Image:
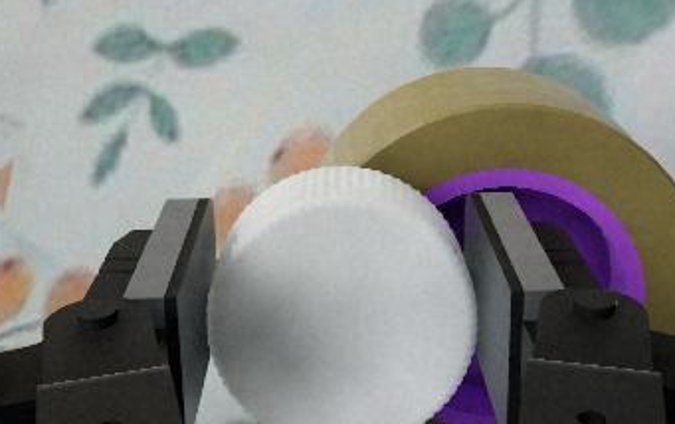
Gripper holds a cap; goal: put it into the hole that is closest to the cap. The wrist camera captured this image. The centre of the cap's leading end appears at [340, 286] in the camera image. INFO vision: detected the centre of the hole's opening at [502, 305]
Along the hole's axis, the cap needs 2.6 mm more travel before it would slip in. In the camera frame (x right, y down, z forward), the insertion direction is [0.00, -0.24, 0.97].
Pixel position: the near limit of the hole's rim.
[481, 189]

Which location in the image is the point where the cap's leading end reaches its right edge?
[464, 262]

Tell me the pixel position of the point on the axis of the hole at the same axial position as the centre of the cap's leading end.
[504, 312]

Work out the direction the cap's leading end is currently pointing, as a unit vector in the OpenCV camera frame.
[-0.01, -0.19, 0.98]

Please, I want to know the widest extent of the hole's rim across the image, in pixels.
250 px

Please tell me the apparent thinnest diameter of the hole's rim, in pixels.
227 px

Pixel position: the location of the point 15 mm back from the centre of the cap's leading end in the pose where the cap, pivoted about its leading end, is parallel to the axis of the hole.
[341, 328]

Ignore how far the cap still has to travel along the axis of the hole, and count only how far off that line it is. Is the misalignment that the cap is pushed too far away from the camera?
No

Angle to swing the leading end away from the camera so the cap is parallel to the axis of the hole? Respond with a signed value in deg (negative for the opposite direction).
-3

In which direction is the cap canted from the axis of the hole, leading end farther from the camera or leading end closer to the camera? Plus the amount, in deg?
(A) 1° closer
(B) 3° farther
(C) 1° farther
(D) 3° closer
B

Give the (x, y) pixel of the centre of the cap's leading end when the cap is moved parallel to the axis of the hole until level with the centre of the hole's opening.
[340, 280]
